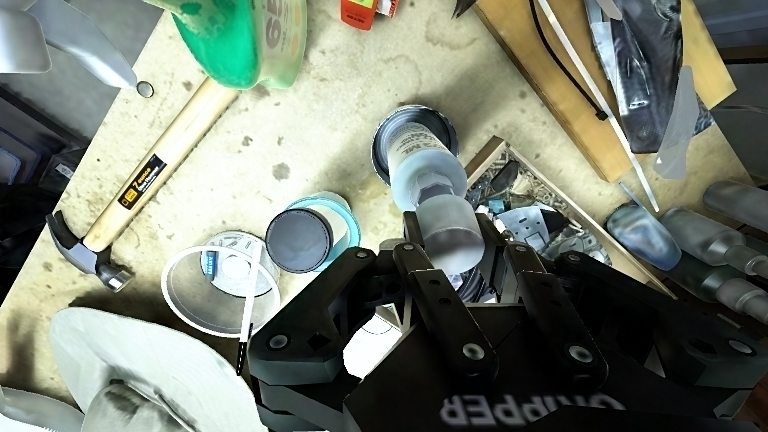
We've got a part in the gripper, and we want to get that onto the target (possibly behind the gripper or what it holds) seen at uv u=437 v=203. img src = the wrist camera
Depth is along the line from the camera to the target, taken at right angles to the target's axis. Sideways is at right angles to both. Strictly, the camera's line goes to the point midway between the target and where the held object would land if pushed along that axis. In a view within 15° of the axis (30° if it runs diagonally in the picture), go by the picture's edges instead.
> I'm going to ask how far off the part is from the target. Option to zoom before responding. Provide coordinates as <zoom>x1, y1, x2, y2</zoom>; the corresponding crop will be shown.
<zoom>380, 170, 490, 280</zoom>
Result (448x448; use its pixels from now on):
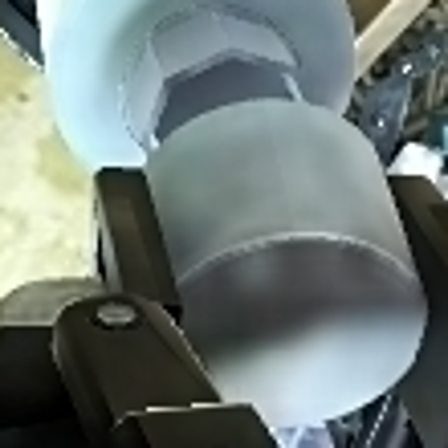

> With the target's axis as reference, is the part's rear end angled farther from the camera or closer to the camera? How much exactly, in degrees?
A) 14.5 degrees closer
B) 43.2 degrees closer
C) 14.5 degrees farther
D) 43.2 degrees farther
C

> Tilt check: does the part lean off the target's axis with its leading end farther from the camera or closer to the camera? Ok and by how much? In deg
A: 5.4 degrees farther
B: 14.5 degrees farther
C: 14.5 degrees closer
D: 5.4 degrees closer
C

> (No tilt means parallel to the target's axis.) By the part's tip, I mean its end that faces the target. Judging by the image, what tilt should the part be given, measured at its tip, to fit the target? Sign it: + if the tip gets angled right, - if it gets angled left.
-8.0°

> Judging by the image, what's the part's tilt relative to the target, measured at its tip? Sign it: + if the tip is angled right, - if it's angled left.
8.0°
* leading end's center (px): (256, 197)
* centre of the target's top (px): (232, 136)
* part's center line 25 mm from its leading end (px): (287, 338)
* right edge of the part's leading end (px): (378, 156)
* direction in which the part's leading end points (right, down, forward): [0.00, -0.64, 0.77]
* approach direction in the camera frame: [-0.02, -0.40, 0.92]
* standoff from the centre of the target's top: 21.4 mm
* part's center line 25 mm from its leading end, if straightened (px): (297, 287)
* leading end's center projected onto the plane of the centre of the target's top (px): (229, 138)
